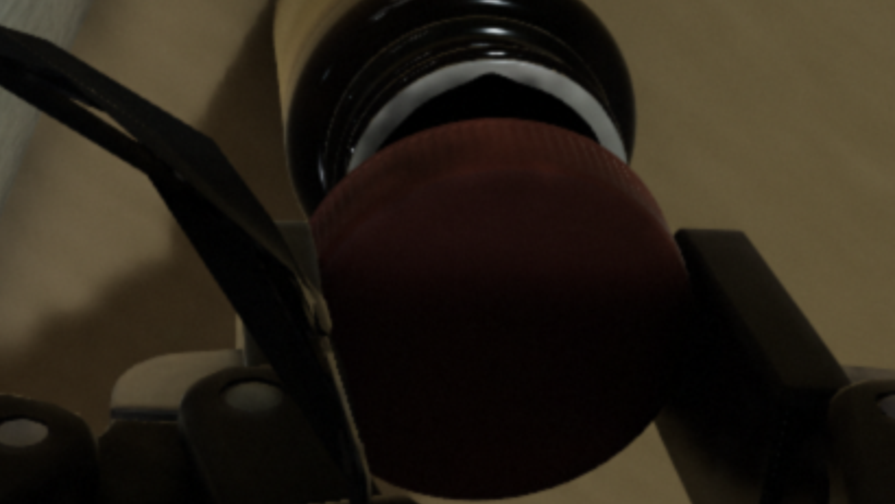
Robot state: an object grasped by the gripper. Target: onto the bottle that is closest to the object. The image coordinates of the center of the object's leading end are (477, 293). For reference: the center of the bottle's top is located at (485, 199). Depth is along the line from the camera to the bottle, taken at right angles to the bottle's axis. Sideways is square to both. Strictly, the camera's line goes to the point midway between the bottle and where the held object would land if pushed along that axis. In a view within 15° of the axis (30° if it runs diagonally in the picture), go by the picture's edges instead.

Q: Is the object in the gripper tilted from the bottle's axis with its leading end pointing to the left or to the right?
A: right

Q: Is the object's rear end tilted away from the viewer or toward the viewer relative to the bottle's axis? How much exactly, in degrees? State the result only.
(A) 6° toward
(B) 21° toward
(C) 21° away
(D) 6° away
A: D

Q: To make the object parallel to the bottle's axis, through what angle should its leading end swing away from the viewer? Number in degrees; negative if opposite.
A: 6
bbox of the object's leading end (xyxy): [286, 116, 671, 447]
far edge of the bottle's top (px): (530, 318)
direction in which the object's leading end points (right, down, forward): [0.03, -0.56, 0.83]
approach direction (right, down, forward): [0.03, -0.46, 0.89]
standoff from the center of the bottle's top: 28.1 mm
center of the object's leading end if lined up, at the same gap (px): (523, 291)
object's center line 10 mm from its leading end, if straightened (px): (491, 333)
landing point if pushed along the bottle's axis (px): (445, 200)
